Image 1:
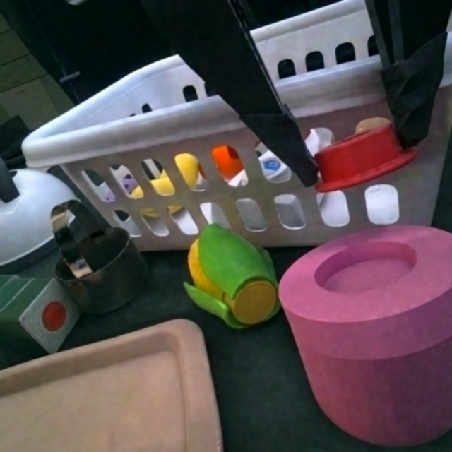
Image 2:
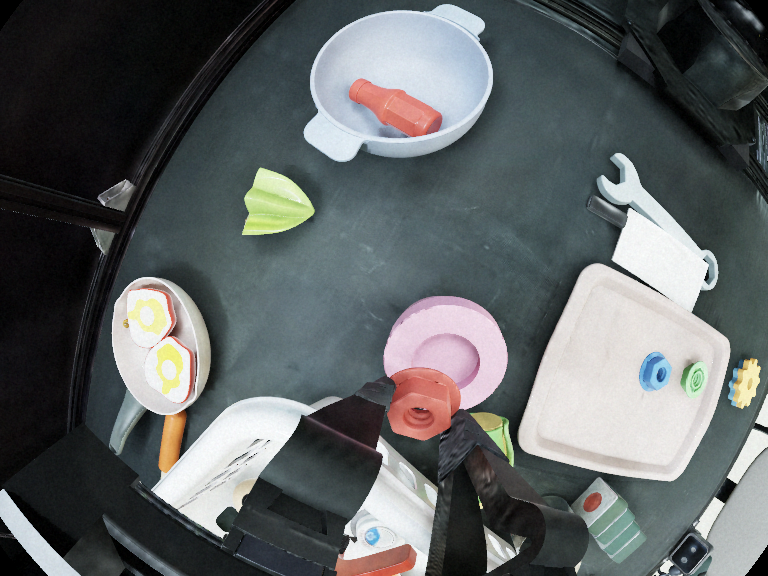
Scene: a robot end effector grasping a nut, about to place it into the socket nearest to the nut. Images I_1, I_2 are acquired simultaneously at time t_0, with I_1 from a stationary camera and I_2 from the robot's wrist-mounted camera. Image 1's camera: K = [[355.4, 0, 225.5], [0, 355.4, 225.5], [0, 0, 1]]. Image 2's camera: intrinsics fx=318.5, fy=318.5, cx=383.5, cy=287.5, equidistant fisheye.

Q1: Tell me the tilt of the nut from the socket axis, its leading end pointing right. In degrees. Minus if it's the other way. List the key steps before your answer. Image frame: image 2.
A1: Leading end at [420, 398]
10 mm back along its center line: [418, 414]
If it were straight, that would be at [419, 412]
The difference has a component of 0.3 px left
At about 2.48 px/mm, that's 0.3 / 2.48 = 0.1 mm
Its rear end leans asin(0.1 / 10) = 1° that way, so its leading end points right
Answer: 1
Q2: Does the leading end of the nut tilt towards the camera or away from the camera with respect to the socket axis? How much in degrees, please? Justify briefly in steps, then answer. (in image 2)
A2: If it were straight, the nut would be seen about 37° from end-on
It's seen about 41° from end-on
Its rear end leans 41 - 37 = 4° away from the camera, so its leading end points towards the camera
Answer: Towards, 4°
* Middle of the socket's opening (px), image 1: [362, 264]
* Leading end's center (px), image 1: [364, 173]
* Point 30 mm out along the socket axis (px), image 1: [337, 188]
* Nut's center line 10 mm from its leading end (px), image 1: [354, 146]
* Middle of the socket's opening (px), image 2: [445, 364]
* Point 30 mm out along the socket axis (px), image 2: [446, 399]
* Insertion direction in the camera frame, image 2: [0.15, -0.29, 0.95]
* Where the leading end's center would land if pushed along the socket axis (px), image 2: [423, 363]
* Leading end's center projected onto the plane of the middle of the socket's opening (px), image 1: [387, 251]
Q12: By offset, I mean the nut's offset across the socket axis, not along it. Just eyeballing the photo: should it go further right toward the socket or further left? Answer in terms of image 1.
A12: It should go further left.
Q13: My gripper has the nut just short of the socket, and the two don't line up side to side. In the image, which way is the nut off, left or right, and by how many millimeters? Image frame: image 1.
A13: Right, 9.5 mm
